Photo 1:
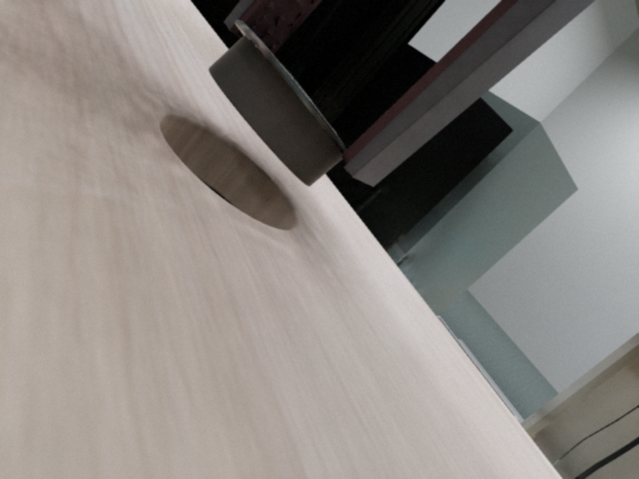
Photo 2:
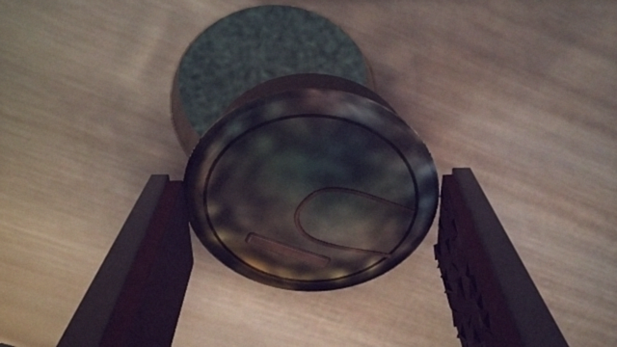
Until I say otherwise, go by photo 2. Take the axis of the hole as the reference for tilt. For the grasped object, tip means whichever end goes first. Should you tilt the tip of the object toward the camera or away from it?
away
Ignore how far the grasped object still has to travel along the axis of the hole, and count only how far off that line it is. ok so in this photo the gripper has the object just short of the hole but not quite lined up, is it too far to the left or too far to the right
too far to the right
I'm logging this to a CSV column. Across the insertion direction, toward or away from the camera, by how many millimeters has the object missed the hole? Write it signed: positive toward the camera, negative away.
-8.6
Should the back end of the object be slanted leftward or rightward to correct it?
It should be slanted rightward.
